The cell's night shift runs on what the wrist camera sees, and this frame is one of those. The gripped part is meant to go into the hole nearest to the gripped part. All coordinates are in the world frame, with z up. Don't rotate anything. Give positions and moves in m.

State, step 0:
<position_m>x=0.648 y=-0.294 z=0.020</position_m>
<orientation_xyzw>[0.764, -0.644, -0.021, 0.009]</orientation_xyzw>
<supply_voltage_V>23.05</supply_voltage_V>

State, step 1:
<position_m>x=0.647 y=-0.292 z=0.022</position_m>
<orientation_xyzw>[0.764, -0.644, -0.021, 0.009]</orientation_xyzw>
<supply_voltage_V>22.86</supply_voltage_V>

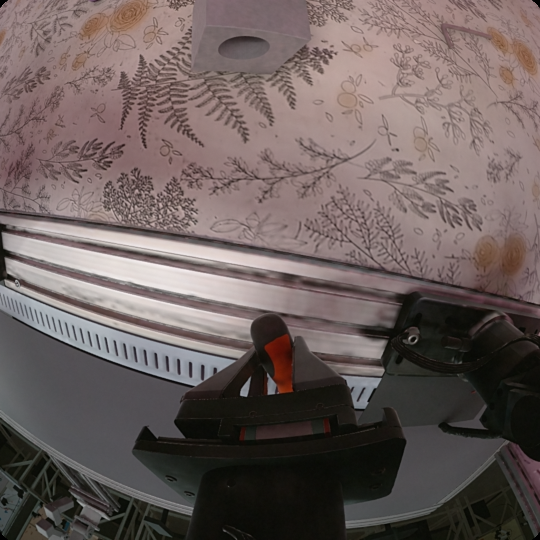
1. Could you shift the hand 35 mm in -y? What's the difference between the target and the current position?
x=0.000 y=-0.035 z=0.000
